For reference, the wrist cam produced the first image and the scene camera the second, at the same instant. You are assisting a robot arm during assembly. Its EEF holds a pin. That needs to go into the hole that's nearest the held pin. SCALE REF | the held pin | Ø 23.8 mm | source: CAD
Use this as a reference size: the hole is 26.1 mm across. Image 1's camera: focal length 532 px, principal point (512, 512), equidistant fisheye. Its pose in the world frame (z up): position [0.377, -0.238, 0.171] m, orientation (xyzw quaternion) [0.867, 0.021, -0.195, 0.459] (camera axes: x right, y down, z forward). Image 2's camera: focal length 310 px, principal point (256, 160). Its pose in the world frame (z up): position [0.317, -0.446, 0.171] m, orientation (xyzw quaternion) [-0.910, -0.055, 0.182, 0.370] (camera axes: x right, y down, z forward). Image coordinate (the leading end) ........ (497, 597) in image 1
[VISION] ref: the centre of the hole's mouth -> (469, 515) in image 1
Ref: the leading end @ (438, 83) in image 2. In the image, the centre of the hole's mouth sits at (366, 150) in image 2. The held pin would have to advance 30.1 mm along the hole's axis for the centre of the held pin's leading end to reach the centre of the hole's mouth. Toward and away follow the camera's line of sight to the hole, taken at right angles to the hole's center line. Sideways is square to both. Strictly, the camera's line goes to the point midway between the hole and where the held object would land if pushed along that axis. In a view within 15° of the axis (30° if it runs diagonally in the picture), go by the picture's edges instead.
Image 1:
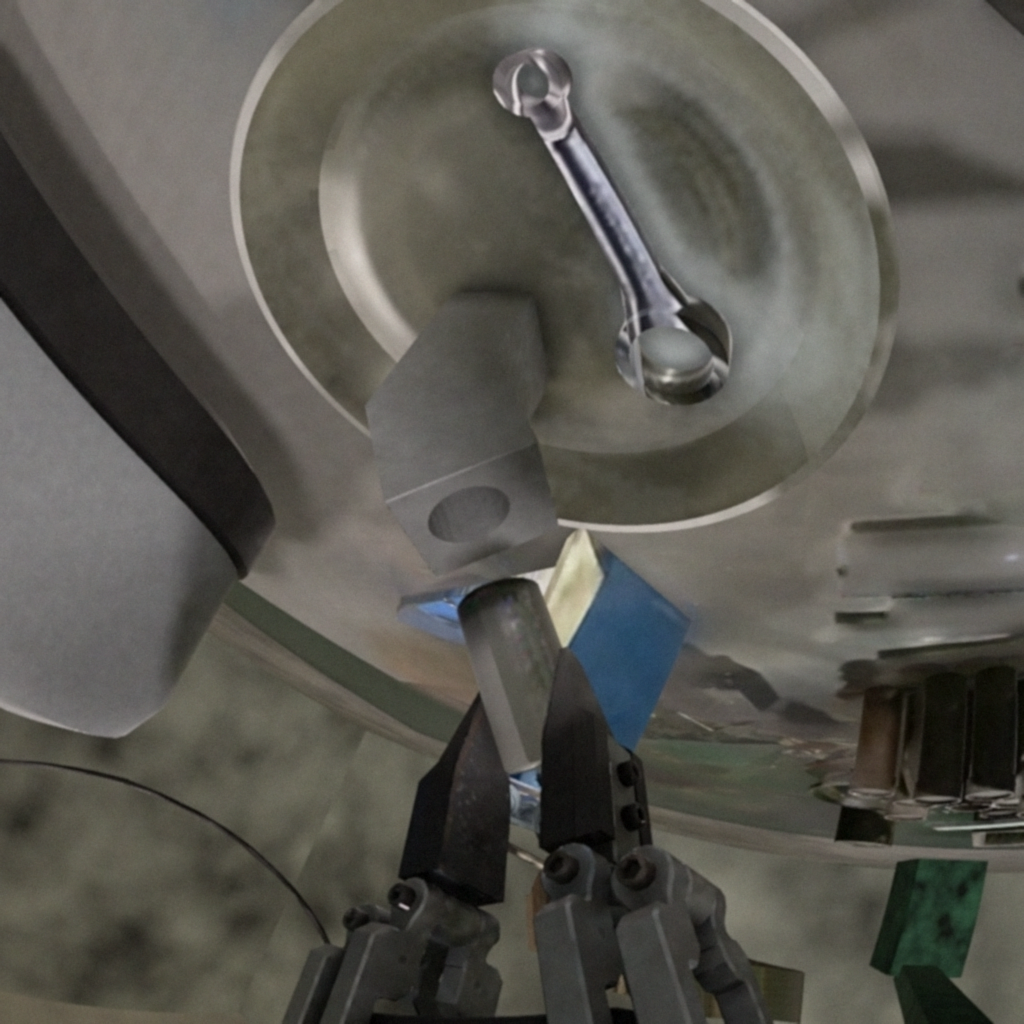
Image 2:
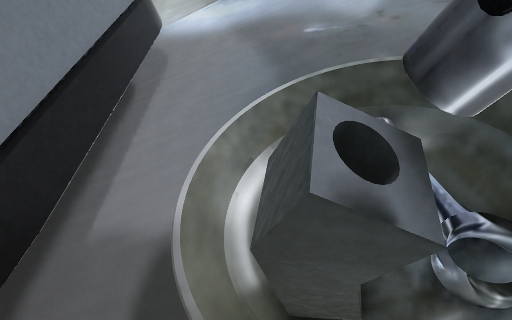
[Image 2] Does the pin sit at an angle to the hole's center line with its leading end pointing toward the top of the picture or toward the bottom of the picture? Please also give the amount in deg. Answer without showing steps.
1° up
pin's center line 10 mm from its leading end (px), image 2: (472, 53)
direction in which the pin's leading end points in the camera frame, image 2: [-0.33, 0.52, 0.79]
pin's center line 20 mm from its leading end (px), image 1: (519, 663)
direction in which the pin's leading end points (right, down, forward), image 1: [-0.30, -0.79, 0.54]
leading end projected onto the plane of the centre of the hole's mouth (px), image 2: (366, 149)
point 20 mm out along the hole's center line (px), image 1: (488, 568)

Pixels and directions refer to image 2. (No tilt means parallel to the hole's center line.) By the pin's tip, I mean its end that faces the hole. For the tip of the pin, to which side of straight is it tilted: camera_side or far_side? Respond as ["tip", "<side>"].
["tip", "far_side"]

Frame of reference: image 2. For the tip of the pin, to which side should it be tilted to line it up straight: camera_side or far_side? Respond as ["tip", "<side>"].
["tip", "camera_side"]
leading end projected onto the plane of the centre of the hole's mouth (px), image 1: (468, 515)
